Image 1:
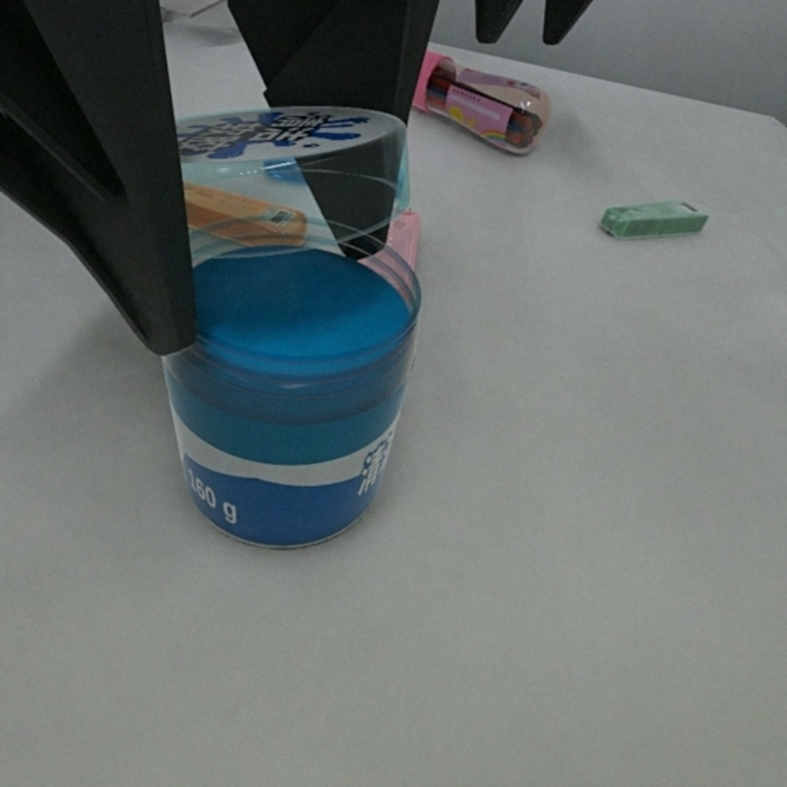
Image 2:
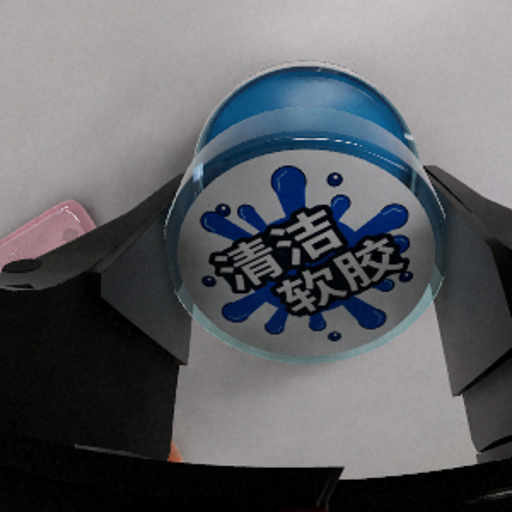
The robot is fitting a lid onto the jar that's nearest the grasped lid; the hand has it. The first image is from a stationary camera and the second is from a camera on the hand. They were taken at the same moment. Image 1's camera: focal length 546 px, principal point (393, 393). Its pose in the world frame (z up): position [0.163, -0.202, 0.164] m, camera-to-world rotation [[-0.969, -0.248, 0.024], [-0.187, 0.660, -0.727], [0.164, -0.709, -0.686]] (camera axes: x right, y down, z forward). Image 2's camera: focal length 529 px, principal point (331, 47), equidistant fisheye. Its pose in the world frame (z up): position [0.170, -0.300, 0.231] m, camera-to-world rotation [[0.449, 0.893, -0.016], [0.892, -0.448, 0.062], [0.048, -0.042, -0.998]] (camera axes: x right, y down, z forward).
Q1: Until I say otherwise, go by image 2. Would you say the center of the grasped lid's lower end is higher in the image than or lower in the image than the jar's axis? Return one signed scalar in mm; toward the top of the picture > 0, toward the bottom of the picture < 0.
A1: -9.8
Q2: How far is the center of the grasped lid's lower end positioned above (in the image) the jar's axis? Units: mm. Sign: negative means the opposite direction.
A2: -9.8
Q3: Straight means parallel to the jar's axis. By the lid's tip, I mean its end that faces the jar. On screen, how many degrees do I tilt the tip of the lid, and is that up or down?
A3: 14°, down
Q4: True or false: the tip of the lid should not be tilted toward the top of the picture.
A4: True
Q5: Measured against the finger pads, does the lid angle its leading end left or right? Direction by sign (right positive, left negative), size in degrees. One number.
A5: -1
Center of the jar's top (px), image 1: (295, 275)
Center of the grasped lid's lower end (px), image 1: (269, 204)
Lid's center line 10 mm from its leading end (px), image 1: (261, 159)
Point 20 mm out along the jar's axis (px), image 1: (299, 196)
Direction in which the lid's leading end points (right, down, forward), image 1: [0.04, 0.81, 0.58]
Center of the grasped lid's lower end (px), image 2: (306, 230)
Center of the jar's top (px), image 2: (307, 181)
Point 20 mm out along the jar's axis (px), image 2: (307, 198)
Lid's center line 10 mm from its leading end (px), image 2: (306, 252)
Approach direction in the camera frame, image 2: [-0.05, 0.04, 1.00]
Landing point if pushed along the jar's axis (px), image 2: (305, 215)
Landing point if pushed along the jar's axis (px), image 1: (268, 257)
